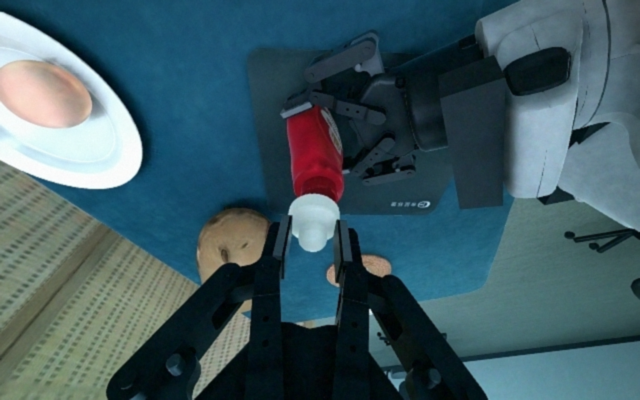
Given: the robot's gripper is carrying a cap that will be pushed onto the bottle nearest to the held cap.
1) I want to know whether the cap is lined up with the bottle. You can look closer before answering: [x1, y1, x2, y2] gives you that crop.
[250, 150, 360, 260]
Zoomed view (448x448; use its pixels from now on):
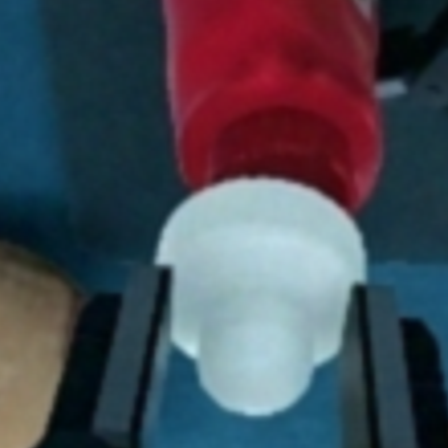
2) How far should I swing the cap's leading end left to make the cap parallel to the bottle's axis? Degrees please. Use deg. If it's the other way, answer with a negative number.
3
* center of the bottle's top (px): (283, 204)
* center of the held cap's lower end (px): (261, 258)
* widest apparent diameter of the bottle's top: 154 px
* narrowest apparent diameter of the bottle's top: 113 px
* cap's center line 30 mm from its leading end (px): (254, 382)
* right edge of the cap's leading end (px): (364, 258)
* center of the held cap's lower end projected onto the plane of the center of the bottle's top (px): (260, 215)
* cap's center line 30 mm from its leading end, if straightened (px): (265, 389)
